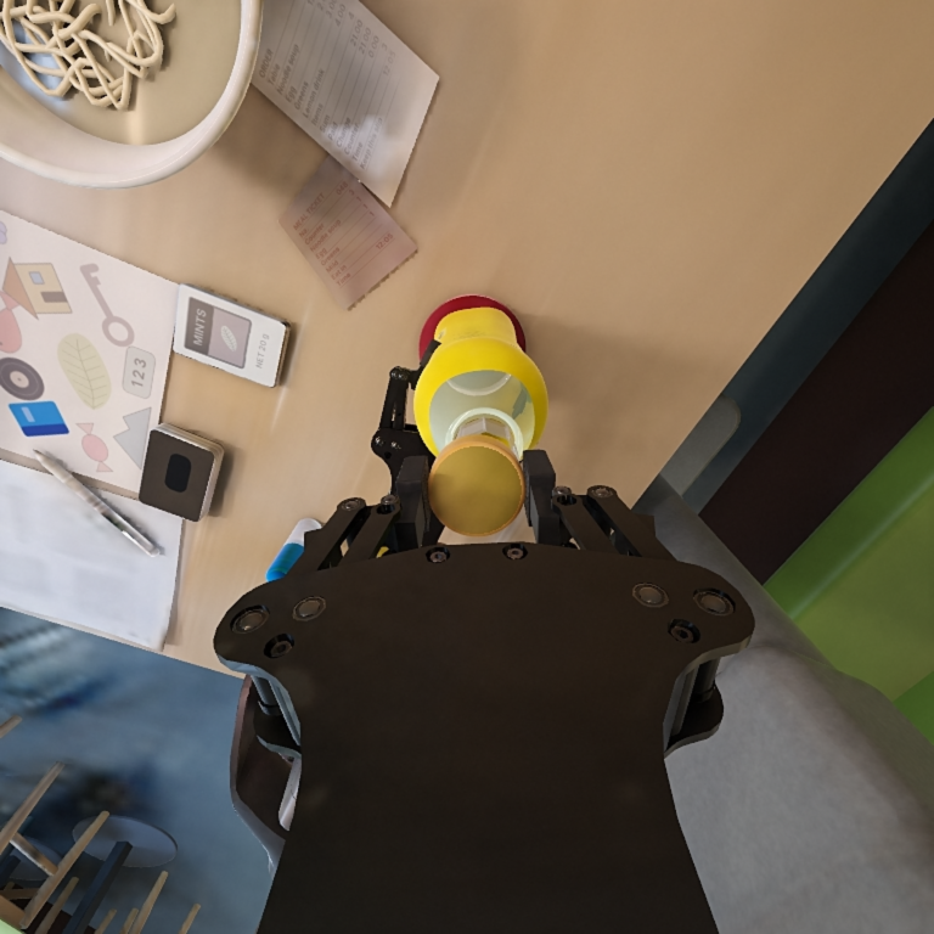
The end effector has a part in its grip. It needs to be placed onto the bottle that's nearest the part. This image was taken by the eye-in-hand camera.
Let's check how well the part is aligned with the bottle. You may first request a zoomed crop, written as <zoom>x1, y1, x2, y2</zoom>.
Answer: <zoom>390, 380, 550, 540</zoom>
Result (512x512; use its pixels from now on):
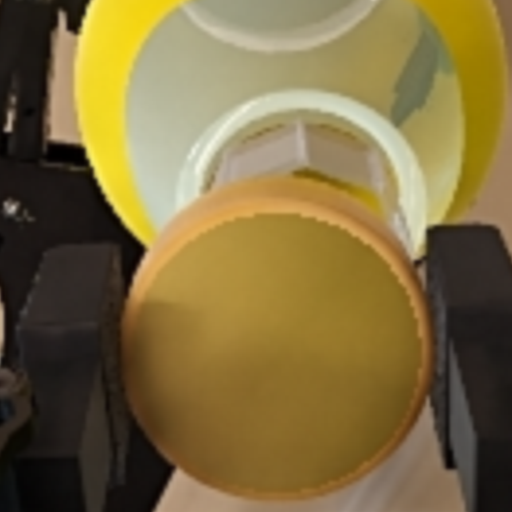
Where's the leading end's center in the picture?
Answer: (277, 320)
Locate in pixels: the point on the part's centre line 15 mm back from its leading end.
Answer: (276, 352)
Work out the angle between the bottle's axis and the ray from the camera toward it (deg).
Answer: 26 degrees
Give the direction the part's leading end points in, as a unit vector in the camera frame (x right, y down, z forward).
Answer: [0.03, -0.17, 0.98]
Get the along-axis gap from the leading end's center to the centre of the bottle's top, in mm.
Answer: 16.8 mm
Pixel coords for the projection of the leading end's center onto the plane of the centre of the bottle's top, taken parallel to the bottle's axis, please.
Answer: (273, 254)
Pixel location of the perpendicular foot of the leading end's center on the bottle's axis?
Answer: (312, 324)
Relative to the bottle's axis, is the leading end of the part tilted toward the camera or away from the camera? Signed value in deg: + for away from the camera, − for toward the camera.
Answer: 16
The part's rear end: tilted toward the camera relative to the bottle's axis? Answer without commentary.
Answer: yes
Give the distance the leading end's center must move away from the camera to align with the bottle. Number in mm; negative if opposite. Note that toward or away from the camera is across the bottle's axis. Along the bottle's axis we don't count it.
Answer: 0.8
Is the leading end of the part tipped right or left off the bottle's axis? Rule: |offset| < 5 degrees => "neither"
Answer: neither
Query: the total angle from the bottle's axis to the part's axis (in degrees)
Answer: 16 degrees
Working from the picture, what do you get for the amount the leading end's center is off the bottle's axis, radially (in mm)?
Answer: 3.8 mm
